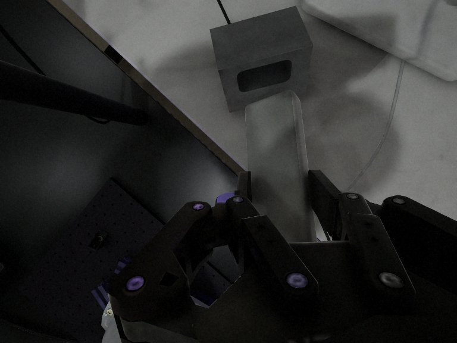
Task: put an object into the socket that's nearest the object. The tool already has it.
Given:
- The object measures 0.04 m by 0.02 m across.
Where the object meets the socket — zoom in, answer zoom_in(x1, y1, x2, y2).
zoom_in(160, 10, 400, 250)
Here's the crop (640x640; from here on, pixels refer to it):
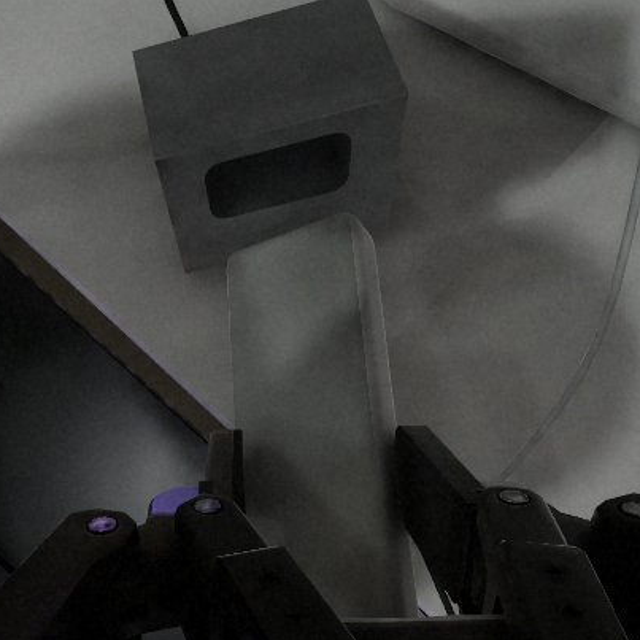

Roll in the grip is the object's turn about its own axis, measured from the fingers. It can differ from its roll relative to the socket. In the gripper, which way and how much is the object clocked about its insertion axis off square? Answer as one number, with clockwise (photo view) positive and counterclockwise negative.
-33°

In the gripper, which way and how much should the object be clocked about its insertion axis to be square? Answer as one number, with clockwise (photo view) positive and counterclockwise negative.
33°

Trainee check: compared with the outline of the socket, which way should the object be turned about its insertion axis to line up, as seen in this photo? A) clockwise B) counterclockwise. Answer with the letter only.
A

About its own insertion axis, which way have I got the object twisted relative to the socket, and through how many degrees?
Counterclockwise, through 26 degrees.

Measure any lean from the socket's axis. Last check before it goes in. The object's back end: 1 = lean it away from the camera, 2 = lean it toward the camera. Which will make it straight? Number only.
2

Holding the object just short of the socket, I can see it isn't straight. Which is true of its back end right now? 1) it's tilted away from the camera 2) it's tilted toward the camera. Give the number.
1

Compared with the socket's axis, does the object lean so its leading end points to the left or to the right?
Right

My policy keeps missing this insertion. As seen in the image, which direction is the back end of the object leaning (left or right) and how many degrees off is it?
Left, 10 degrees

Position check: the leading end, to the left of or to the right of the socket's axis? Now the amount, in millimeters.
Left, 0.2 mm

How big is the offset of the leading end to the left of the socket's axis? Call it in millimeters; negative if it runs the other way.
0.2

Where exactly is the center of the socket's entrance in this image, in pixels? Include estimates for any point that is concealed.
x=278, y=178

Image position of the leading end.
x=297, y=242

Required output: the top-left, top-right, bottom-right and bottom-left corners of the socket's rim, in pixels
x=202, y=167, x=352, y=128, x=348, y=187, x=212, y=222

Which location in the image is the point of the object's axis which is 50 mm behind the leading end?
x=311, y=409

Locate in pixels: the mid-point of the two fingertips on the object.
x=315, y=460

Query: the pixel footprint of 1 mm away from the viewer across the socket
2.3

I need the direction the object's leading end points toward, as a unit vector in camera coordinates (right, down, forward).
[-0.03, -0.96, 0.28]

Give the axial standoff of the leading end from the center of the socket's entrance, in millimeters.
25.1 mm

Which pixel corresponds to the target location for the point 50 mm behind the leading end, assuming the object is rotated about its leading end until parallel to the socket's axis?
x=344, y=395

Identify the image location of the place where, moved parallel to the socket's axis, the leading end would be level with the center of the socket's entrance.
x=277, y=177
